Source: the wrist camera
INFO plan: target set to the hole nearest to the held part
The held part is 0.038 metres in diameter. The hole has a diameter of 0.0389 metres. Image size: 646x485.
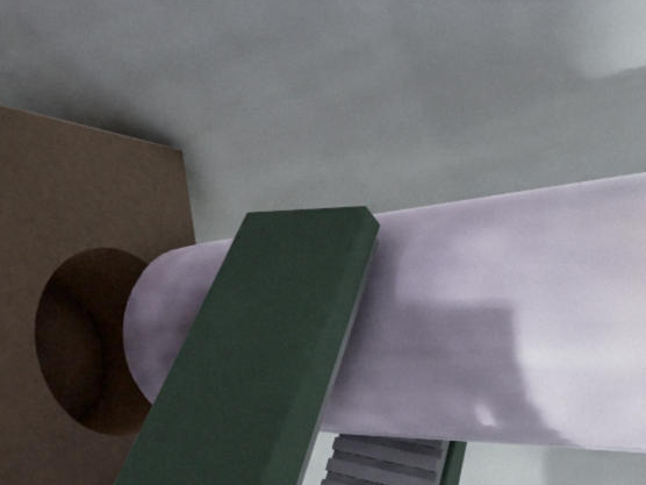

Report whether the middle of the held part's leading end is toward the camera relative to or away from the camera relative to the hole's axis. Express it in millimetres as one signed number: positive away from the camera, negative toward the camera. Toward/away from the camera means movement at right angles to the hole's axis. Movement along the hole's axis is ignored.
12.4

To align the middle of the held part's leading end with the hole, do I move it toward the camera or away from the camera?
Toward

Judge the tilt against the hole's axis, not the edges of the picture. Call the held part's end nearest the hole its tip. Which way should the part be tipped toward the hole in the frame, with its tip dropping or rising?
dropping
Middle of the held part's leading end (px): (180, 333)
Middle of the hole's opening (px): (119, 339)
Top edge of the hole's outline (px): (97, 247)
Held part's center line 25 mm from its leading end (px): (273, 328)
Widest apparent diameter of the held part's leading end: 159 px
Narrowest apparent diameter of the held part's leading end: 112 px
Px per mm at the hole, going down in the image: 4.9
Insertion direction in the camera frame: [-0.79, 0.22, 0.58]
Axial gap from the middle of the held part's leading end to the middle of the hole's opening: 5.1 mm
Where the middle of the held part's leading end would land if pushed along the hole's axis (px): (164, 337)
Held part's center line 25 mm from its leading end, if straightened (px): (270, 311)
